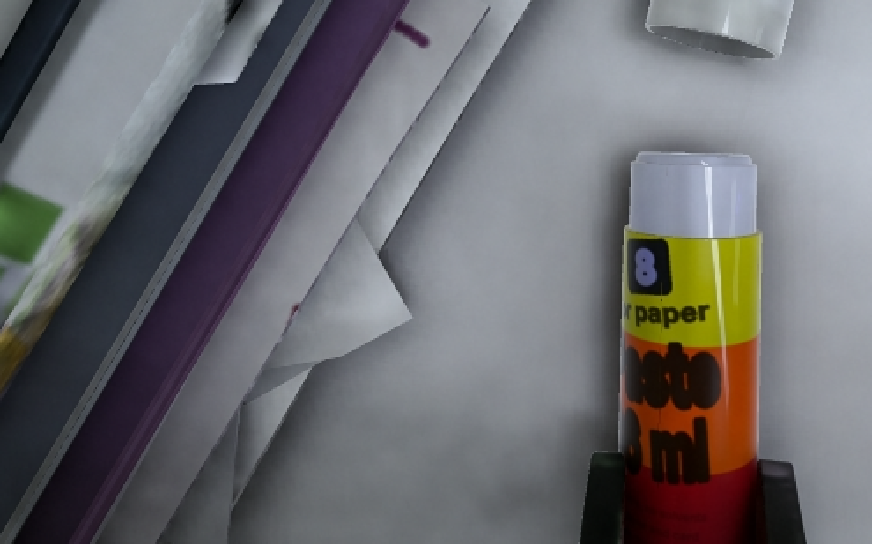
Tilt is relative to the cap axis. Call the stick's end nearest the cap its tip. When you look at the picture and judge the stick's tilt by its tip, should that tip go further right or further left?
The tip should go further right.

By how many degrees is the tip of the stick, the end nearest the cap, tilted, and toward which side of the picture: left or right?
12° to the left

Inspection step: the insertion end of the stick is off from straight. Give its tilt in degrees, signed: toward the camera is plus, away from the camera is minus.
-2°

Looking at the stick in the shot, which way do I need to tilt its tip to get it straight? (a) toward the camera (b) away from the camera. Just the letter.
a

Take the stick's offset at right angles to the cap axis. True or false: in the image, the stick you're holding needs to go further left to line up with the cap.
True

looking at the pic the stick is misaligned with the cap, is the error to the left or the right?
to the right
